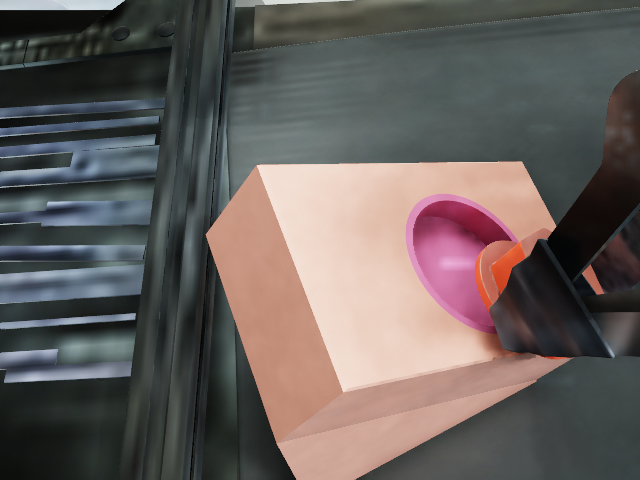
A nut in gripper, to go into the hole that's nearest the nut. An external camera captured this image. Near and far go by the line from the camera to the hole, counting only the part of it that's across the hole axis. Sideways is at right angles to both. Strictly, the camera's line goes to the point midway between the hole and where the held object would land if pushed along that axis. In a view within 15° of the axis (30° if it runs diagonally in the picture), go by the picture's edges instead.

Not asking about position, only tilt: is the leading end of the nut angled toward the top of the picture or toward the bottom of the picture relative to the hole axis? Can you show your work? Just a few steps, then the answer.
Leading end at (527, 301)
10 mm back along its center line: (554, 279)
If it were straight, that would be at (554, 282)
The difference has a component of 2.1 px toward the top of the picture
At about 4.14 px/mm, that's 2.1 / 4.14 = 0.5 mm
Its tail end leans asin(0.5 / 10) = 3° that way, so its leading end points toward the bottom of the picture
=> Down
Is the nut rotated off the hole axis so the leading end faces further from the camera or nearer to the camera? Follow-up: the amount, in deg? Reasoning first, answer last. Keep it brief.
If it were straight, the nut would be seen about 52° from end-on
It's seen about 57° from end-on
Its tail end leans 57 - 52 = 5° further from the camera, so its leading end points nearer to the camera
=> 5 degrees nearer
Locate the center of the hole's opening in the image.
(473, 261)
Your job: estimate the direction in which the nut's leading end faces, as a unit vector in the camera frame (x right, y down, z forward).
[-0.50, 0.58, 0.64]
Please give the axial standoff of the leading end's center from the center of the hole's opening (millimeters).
6.1
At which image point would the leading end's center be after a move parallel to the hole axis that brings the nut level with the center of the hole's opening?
(511, 311)
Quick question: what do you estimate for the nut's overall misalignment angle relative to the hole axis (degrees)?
6
